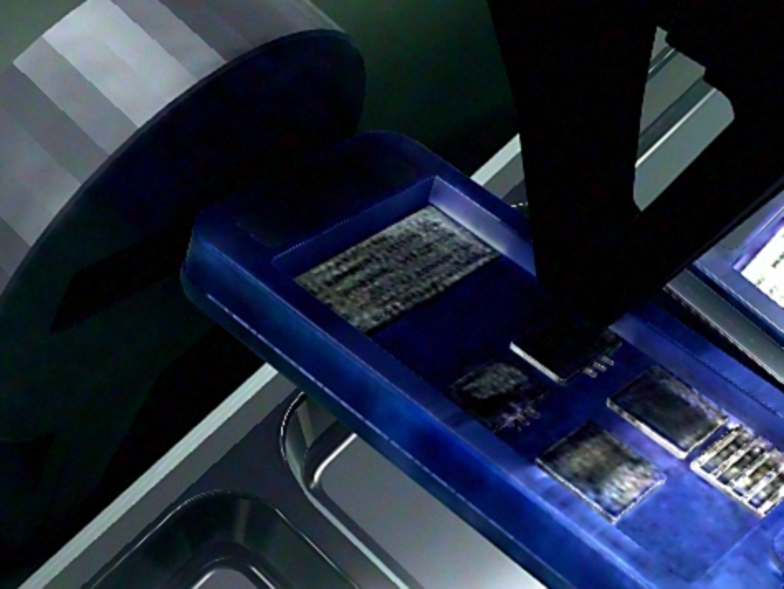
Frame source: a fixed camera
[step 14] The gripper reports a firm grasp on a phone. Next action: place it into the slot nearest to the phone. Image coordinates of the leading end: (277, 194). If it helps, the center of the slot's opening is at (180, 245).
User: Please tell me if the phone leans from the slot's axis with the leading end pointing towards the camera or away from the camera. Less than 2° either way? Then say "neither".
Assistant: away

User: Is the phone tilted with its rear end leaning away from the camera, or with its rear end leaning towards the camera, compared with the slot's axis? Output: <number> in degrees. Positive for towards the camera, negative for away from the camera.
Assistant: 8.0

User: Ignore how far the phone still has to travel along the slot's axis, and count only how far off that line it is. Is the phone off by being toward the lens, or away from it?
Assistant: Away from the lens, 8 mm.

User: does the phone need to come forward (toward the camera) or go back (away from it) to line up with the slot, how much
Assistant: forward, 8 mm

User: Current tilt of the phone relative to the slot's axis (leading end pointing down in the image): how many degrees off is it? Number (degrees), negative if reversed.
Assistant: 5.3

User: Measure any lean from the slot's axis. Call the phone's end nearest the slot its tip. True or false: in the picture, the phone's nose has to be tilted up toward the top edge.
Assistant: True

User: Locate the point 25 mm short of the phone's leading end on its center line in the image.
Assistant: (385, 274)

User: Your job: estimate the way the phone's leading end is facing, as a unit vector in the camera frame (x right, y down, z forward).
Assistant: [-0.71, -0.53, 0.47]

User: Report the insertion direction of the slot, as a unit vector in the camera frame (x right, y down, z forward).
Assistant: [-0.69, -0.64, 0.34]

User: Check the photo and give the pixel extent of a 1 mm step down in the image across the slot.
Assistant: 5.9

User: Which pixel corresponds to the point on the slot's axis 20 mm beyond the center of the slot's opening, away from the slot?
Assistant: (262, 324)

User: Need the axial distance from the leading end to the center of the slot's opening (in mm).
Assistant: 3

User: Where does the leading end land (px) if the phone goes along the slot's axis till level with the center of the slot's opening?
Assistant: (263, 181)

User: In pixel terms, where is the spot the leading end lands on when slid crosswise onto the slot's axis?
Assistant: (194, 258)
